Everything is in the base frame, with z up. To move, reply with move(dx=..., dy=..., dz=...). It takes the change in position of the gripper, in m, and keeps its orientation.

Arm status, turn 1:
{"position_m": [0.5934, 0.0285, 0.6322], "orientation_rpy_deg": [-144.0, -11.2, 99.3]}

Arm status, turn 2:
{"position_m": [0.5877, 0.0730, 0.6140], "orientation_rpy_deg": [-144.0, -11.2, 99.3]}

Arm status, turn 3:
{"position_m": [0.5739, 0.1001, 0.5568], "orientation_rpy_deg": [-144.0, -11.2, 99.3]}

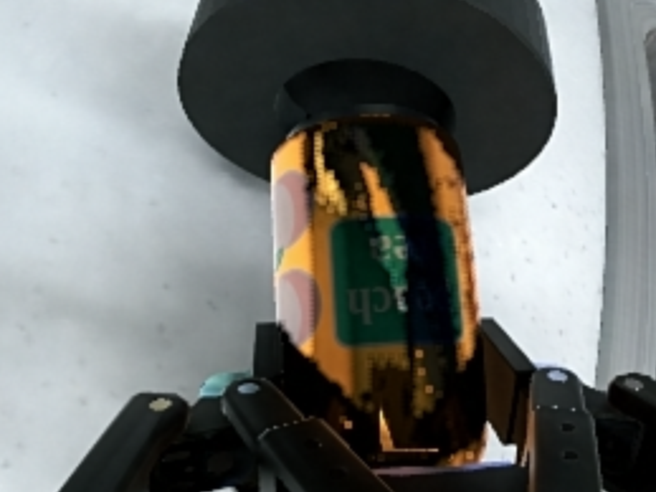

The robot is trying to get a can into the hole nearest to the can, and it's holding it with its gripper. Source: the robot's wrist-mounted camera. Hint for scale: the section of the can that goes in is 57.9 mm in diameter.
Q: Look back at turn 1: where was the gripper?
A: [0.5934, 0.0285, 0.6322]

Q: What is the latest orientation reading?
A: [-144.0, -11.2, 99.3]

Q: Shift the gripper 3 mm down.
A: move(dx=0.0000, dy=0.0000, dz=-0.0030)
